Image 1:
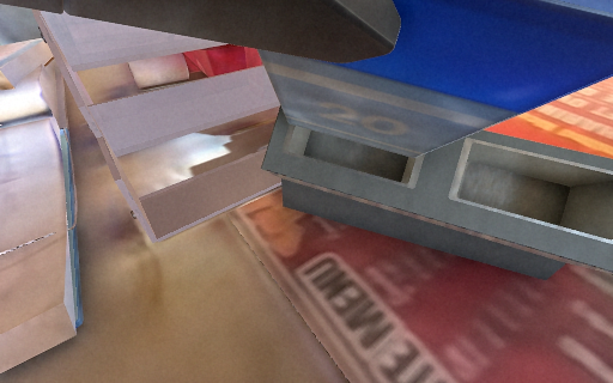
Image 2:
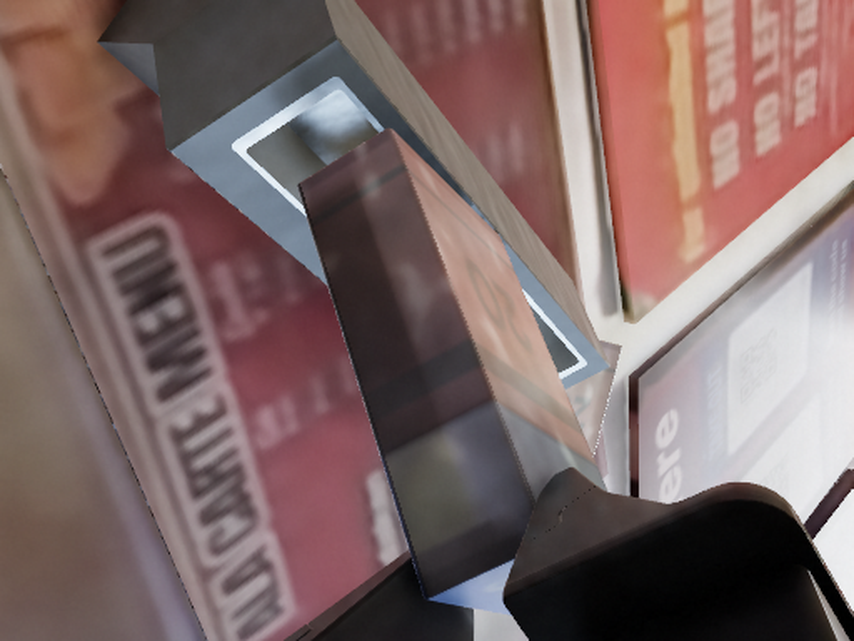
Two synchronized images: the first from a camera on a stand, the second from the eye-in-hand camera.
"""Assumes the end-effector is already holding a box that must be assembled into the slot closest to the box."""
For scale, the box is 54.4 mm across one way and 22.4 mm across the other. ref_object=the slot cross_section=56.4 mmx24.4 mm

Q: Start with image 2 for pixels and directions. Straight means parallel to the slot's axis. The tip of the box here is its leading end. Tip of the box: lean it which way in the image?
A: Right

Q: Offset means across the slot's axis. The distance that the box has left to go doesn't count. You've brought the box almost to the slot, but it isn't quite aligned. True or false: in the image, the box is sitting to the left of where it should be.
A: False

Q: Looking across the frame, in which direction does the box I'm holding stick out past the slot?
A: To the right.

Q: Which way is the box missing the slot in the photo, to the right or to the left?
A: It's missing it to the right.

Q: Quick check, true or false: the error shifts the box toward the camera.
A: True

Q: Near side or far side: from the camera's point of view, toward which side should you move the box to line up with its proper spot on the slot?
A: Far side

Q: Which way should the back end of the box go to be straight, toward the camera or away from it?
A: Toward the camera, by 8.7°.
